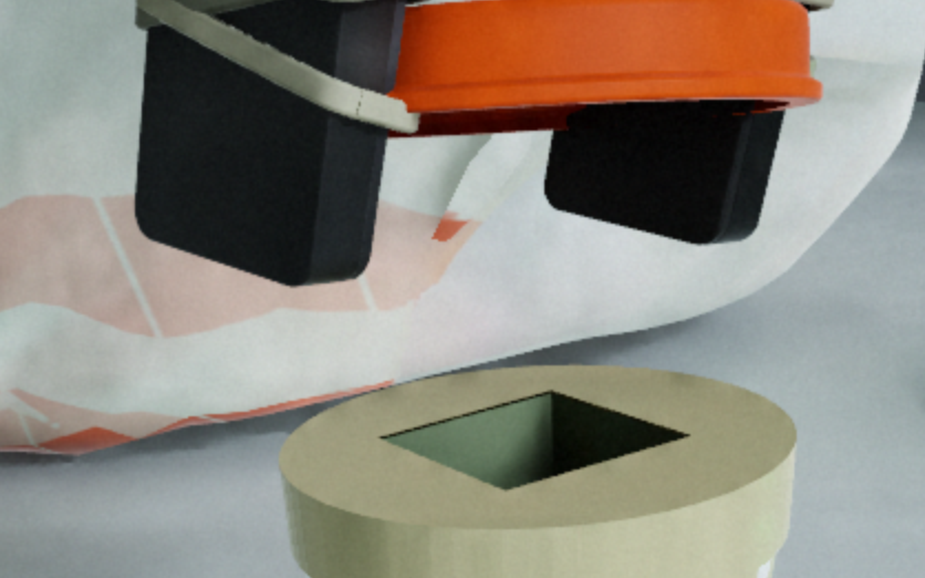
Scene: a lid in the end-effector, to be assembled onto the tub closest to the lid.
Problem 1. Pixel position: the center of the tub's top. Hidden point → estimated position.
(530, 436)
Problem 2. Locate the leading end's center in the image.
(505, 122)
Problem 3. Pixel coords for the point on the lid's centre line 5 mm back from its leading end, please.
(504, 61)
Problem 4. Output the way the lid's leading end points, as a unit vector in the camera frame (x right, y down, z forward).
[0.05, 0.97, 0.26]
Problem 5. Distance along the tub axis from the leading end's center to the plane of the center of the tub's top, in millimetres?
28 mm
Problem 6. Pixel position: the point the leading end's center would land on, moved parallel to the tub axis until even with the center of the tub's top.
(514, 427)
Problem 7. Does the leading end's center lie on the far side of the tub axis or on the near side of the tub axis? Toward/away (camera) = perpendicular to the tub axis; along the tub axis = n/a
Far side
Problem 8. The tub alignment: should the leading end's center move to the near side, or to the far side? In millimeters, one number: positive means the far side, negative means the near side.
-3
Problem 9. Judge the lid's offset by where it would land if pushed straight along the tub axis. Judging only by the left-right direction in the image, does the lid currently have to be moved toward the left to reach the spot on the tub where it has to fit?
No
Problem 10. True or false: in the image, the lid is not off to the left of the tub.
False
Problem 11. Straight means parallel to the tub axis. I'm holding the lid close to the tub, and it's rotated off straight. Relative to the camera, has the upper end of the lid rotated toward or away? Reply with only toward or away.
away
